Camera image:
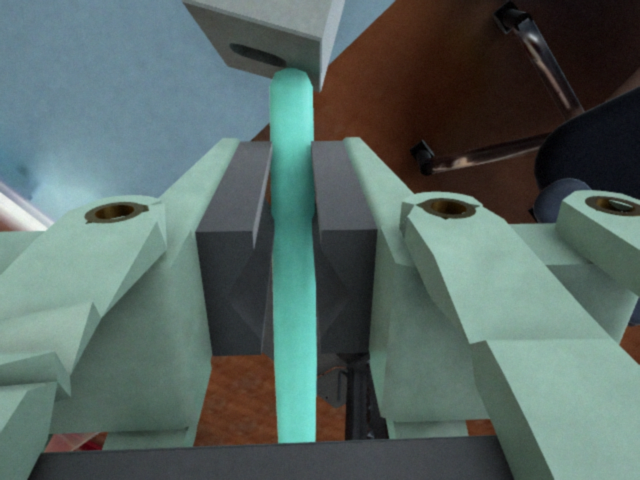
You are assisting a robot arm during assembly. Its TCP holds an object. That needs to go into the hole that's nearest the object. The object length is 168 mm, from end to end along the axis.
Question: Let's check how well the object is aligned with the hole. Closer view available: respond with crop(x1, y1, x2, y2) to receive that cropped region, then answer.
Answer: crop(200, 20, 420, 240)
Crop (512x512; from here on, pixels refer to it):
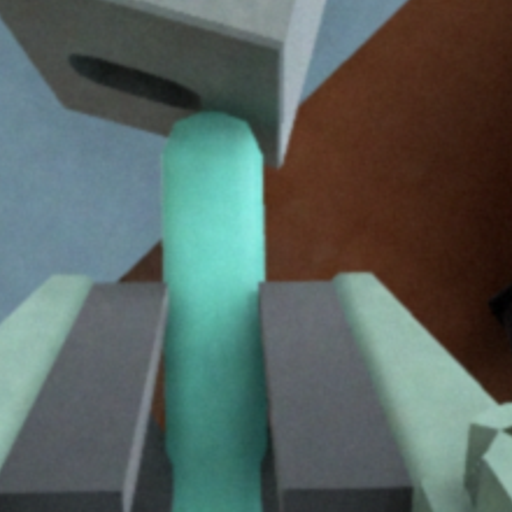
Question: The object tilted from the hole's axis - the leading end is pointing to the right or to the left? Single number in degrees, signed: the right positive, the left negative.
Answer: -16
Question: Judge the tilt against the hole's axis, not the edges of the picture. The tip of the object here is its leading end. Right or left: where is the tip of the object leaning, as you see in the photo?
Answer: left
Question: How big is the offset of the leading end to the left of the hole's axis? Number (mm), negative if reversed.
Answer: -8.1
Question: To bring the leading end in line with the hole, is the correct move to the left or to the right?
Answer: Left
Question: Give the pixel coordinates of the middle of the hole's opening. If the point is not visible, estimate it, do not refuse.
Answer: (136, 83)
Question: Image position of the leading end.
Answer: (211, 114)
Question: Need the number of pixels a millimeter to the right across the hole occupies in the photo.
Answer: 10.1
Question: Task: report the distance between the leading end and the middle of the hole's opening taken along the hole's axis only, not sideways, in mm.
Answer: 0.9
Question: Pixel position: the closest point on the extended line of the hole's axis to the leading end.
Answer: (134, 92)
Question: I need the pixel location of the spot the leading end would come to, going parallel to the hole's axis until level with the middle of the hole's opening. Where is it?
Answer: (213, 106)
